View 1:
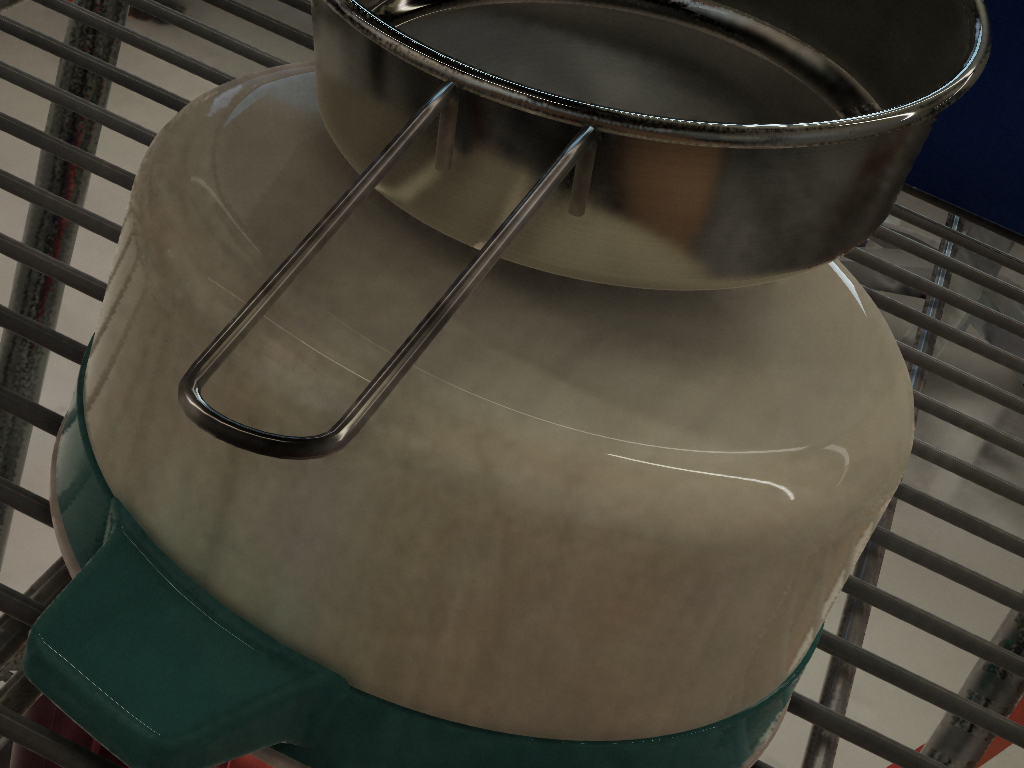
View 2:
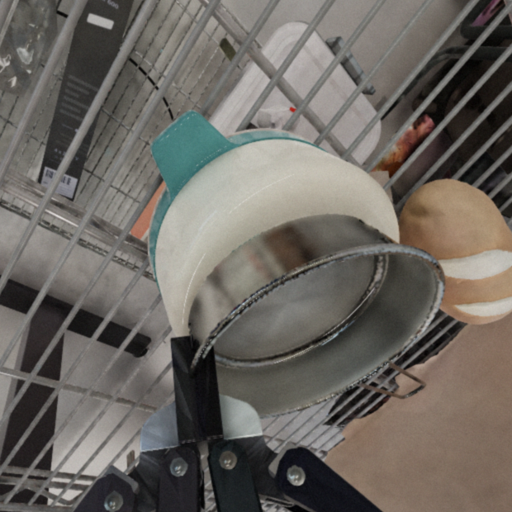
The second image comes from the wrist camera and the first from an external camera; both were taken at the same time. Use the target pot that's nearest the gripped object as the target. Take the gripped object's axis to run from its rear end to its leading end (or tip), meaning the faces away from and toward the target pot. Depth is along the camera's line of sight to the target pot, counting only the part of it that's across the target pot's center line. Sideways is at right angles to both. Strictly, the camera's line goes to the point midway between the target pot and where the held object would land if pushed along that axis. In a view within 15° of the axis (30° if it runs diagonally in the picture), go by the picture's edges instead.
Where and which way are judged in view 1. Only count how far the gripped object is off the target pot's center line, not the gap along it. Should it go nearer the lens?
Yes
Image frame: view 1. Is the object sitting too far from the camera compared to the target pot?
Yes
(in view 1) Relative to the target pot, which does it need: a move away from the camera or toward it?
toward
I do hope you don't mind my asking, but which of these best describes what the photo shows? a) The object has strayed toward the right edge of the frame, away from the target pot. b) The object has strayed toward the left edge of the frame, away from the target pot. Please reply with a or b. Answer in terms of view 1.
a
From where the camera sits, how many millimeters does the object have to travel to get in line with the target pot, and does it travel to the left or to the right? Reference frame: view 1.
1 mm, to the left
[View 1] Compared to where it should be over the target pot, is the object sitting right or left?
right
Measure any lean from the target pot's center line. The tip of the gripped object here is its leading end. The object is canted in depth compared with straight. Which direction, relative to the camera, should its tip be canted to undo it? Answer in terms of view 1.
Toward the camera
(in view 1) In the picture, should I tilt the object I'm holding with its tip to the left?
Yes
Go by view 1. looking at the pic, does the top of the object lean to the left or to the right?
left
